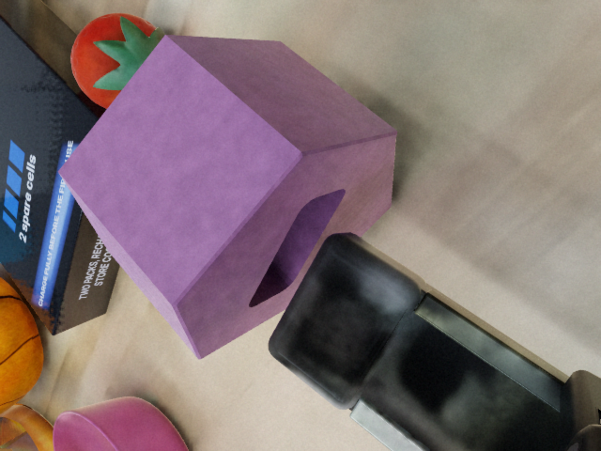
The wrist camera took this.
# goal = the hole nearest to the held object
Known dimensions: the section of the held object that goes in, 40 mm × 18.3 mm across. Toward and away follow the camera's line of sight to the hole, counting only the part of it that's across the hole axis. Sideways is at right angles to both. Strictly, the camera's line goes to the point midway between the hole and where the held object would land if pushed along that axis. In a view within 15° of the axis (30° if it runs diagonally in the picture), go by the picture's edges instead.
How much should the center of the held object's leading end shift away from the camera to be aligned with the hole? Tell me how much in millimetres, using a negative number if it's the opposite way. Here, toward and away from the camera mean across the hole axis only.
0.3
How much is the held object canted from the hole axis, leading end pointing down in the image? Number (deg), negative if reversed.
9
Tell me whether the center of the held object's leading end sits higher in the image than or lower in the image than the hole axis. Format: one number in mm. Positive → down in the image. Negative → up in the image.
5.6
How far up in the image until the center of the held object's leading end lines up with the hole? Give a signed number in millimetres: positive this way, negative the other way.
5.6
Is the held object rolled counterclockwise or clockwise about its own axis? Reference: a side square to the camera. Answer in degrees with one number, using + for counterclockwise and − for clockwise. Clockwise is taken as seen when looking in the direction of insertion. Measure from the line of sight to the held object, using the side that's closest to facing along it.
20
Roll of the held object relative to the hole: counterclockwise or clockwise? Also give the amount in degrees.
Clockwise, 20 degrees
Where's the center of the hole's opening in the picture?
[296, 250]
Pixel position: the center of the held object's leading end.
[304, 286]
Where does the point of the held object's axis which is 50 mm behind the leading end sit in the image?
[461, 399]
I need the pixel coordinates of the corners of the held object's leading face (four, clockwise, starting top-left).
[326, 230], [346, 229], [286, 333], [261, 345]
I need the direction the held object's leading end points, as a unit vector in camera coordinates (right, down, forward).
[-0.78, -0.52, 0.35]
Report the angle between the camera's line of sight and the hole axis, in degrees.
71 degrees
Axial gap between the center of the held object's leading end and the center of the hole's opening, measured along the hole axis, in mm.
9.4 mm
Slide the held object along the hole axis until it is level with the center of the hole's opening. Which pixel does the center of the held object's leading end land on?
[282, 263]
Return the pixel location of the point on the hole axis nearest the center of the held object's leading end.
[318, 272]
